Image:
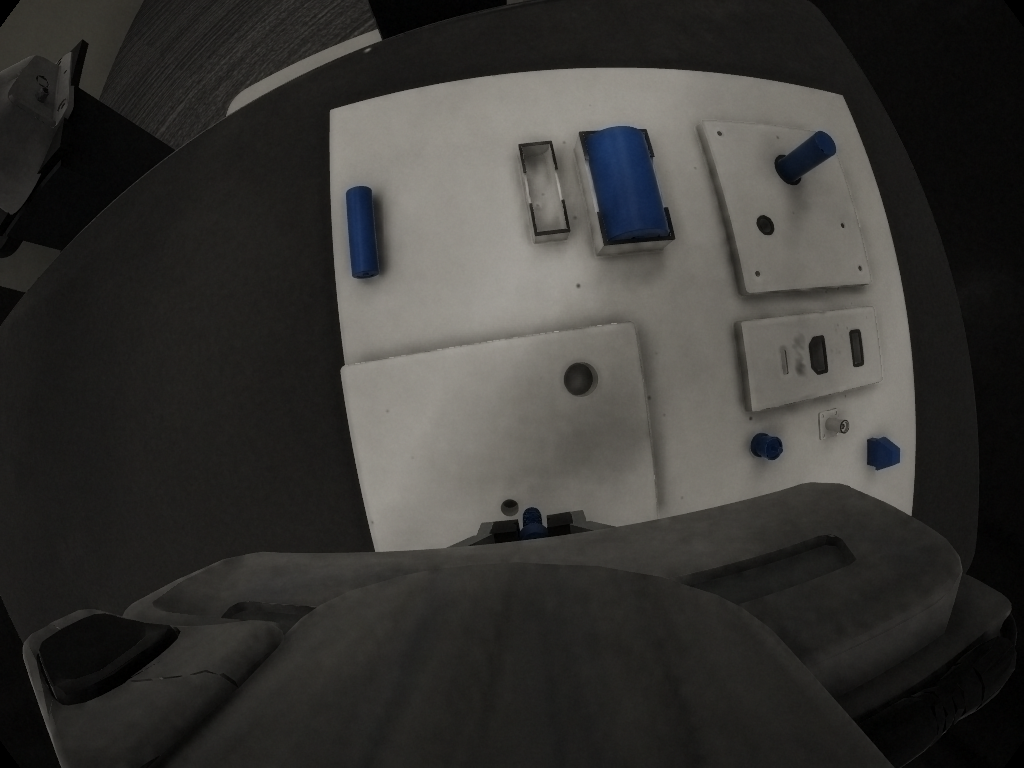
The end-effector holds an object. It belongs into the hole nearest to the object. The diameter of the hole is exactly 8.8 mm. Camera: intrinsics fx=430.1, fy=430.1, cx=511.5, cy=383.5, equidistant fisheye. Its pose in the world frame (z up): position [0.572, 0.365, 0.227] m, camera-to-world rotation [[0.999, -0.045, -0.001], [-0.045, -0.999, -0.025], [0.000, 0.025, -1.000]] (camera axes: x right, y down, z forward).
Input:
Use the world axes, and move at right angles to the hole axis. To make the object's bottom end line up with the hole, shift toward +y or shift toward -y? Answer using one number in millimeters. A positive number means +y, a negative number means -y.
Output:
-4

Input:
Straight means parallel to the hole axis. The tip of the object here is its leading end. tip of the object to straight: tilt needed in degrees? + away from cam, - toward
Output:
+6°

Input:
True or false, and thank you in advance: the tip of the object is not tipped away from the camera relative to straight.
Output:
True

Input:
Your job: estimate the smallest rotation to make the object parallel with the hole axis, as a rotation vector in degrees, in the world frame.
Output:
[-6, 0, 0]

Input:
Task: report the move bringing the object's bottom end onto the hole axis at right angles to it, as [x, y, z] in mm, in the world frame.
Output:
[-10.1, -3.9, 0.0]

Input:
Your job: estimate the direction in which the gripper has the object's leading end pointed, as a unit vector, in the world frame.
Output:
[0.00, 0.11, -0.99]

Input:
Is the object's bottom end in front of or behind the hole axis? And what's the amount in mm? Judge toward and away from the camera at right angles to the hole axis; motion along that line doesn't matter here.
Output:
in front, 4 mm
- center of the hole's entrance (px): (509, 508)
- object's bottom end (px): (531, 515)
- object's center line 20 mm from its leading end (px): (534, 536)
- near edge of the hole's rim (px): (509, 499)
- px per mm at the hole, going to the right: 2.0
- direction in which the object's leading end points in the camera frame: [-0.01, -0.13, 0.99]
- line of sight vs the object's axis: 25°
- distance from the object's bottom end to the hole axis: 11 mm
